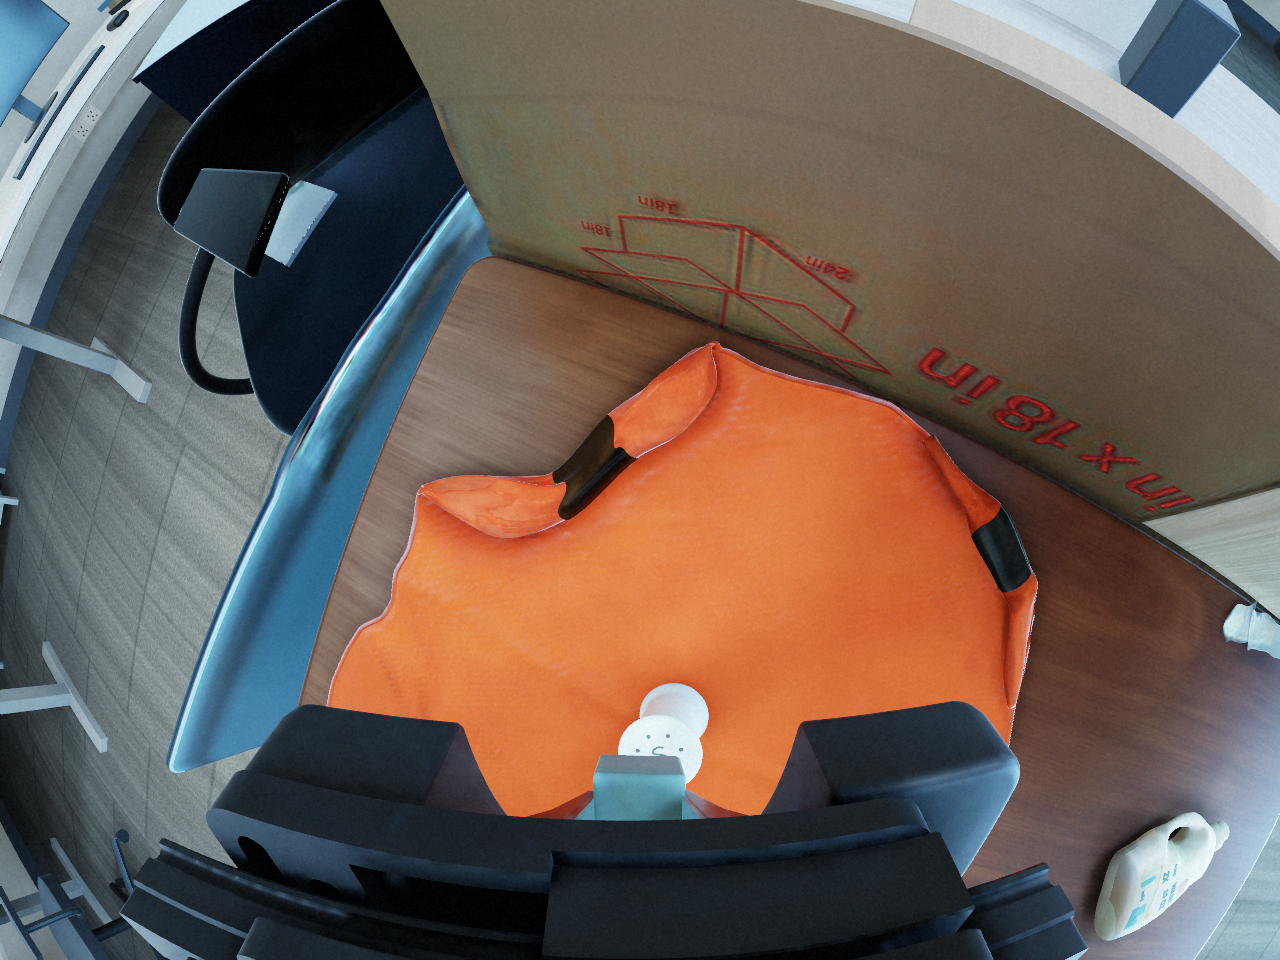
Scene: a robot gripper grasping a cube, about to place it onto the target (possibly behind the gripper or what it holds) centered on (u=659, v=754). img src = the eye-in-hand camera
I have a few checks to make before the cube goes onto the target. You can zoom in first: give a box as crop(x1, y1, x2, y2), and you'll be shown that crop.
crop(550, 670, 760, 880)
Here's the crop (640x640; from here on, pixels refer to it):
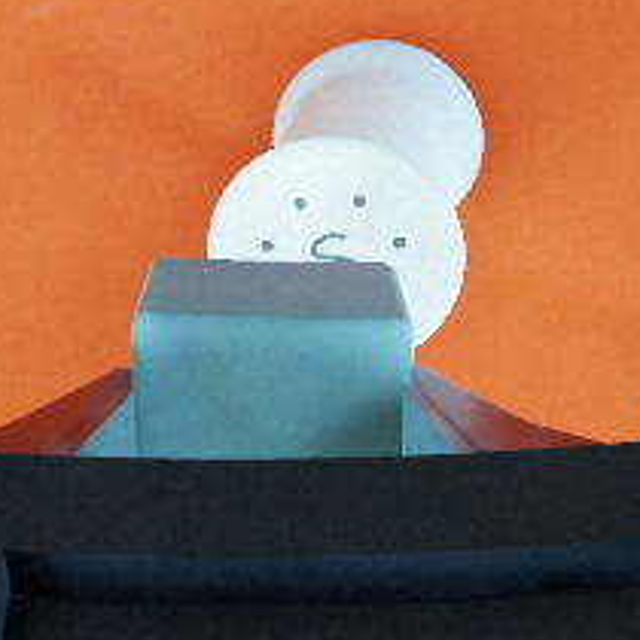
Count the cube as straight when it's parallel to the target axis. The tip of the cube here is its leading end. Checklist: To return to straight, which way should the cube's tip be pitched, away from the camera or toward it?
The tip should be pitched 10° toward the camera.
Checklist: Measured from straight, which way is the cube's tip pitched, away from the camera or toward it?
The tip is pitched 10° away from the camera.
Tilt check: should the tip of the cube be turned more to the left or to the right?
right
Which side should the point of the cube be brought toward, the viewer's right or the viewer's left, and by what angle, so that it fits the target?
The viewer's right, 6°
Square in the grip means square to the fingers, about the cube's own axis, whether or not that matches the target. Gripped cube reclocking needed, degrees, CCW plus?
+2°
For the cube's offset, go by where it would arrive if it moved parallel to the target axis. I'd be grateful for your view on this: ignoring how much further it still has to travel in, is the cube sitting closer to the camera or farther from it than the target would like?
farther
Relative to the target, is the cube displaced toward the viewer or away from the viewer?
Away from the viewer
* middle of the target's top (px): (334, 258)
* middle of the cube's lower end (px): (270, 367)
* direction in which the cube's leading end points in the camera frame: [0.00, 0.26, 0.97]
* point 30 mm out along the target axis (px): (295, 363)
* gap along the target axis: 27.5 mm
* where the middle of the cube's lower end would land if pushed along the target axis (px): (309, 271)
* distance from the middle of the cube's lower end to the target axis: 3.3 mm
